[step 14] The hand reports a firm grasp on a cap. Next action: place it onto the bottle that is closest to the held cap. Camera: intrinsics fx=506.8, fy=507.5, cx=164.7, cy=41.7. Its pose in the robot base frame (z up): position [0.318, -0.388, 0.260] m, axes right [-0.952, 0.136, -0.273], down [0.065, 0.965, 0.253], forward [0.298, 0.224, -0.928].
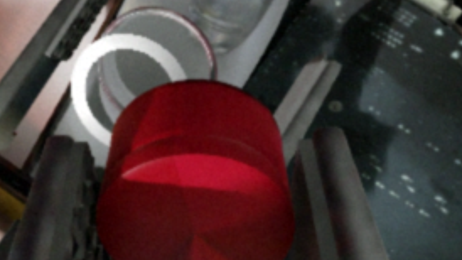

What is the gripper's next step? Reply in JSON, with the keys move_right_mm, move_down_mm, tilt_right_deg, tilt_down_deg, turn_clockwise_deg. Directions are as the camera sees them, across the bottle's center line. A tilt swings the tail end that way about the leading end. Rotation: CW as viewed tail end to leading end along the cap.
{"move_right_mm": -15.3, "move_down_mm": -5.9, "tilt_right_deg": -12, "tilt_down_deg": -14, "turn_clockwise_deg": 0}
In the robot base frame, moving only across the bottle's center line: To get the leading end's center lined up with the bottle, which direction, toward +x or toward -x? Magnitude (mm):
+x, 14.4 mm
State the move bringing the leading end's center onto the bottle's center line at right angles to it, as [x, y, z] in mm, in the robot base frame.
[14.4, -8.0, 0.0]
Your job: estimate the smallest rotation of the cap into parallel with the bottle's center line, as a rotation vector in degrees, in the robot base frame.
[16, 10, 0]
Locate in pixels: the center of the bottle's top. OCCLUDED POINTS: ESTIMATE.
(129, 95)
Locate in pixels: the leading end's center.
(196, 151)
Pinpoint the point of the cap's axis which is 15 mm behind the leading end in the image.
(195, 217)
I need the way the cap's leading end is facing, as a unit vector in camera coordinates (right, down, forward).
[0.06, -0.49, 0.87]
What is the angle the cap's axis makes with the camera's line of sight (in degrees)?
41 degrees
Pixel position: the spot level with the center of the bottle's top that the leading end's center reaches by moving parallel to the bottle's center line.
(205, 132)
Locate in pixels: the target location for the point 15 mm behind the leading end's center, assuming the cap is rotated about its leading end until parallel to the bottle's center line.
(174, 196)
